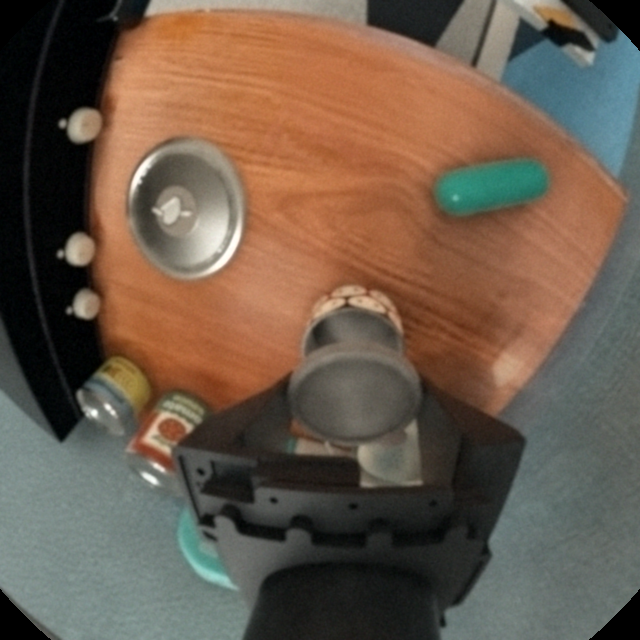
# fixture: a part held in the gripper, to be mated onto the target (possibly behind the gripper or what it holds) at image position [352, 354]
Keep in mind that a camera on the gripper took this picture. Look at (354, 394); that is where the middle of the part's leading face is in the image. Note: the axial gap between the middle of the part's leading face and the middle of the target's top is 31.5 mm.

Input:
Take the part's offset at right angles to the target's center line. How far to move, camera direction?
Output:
2.1 mm toward the camera.
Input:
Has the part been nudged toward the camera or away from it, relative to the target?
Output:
Away from it
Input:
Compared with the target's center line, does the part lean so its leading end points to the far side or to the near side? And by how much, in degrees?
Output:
0°
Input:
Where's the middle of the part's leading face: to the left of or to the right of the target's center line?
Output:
right
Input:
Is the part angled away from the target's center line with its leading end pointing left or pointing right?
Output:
left
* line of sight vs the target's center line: 36°
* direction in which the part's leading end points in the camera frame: [0.09, -0.49, 0.87]
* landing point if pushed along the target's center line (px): (356, 357)
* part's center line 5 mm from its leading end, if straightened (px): (354, 401)
